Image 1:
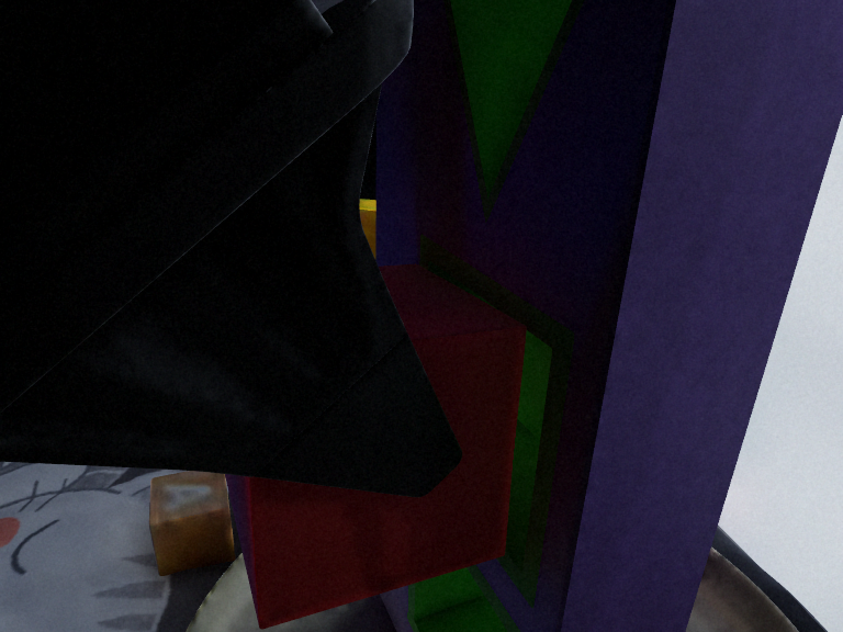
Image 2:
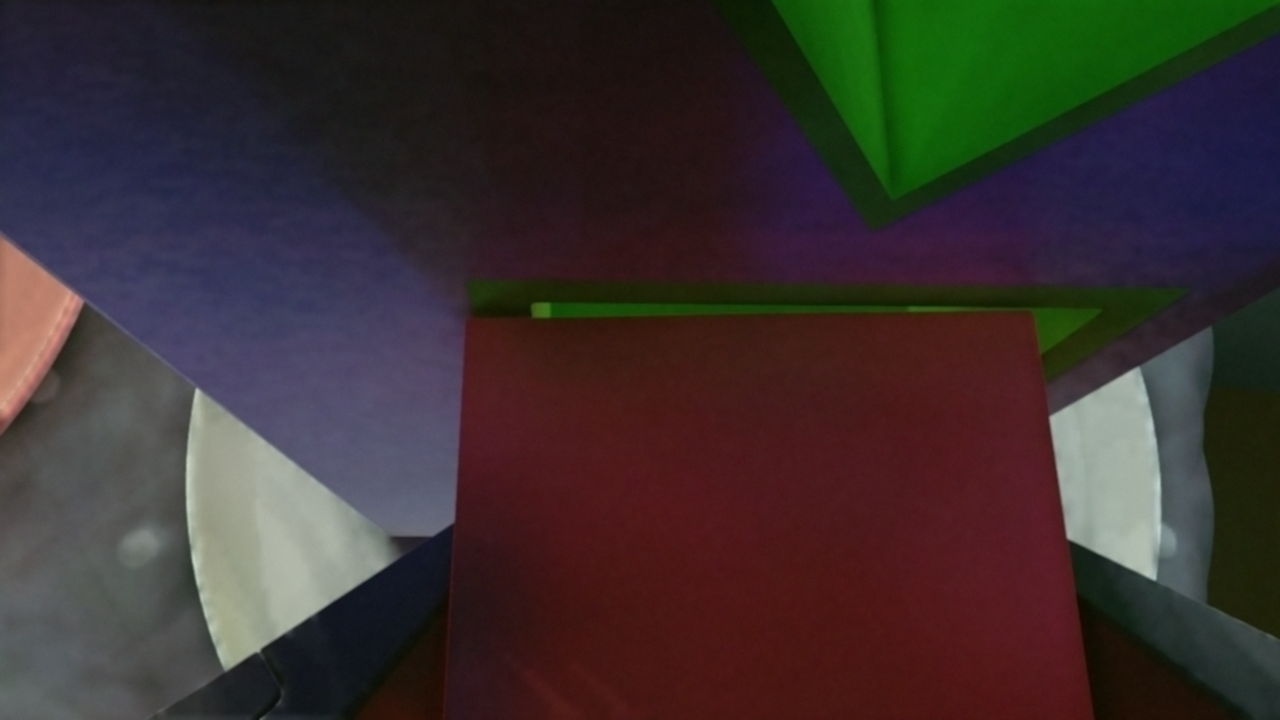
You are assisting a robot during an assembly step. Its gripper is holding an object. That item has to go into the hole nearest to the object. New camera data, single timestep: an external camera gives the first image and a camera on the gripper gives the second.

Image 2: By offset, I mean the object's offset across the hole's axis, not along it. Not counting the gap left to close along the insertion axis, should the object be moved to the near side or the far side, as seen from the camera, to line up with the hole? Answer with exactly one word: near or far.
far

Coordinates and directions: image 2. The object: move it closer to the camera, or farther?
Farther

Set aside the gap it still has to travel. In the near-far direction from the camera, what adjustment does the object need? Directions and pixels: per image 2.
Move it farther from the camera.

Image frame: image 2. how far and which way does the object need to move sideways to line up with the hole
4 mm right

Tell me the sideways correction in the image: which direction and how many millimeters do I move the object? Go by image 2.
Right, 4 mm

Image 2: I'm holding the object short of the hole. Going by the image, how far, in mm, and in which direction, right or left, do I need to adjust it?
4 mm, right

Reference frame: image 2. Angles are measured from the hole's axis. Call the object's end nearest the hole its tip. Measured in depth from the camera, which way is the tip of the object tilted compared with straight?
Away from the camera
